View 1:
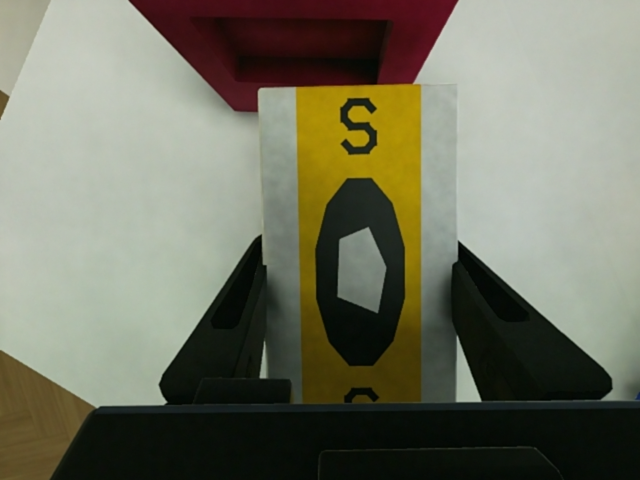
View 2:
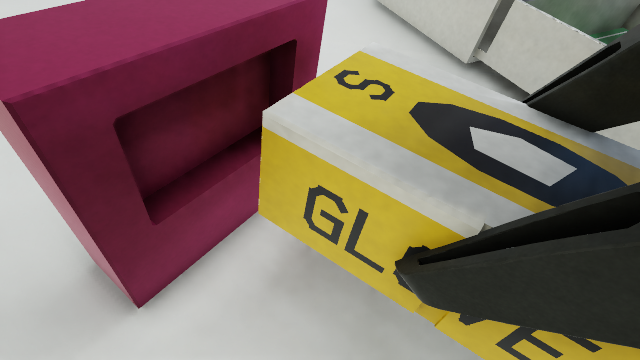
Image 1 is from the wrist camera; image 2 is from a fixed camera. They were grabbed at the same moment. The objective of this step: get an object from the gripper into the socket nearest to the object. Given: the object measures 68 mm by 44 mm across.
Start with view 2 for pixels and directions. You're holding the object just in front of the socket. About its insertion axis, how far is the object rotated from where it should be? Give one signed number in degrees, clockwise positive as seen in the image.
+3°
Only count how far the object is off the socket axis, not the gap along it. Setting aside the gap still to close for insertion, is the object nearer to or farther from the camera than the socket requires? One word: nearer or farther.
farther
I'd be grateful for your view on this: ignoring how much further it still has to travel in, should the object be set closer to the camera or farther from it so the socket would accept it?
closer
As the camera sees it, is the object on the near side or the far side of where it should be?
the far side
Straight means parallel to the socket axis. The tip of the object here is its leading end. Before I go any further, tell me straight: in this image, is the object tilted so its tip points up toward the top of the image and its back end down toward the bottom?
No
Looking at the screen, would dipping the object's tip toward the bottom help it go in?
No
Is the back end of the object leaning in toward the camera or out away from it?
away
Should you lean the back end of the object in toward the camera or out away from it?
toward
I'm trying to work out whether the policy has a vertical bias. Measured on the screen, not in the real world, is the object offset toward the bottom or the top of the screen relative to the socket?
Top
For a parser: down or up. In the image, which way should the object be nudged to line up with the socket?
down
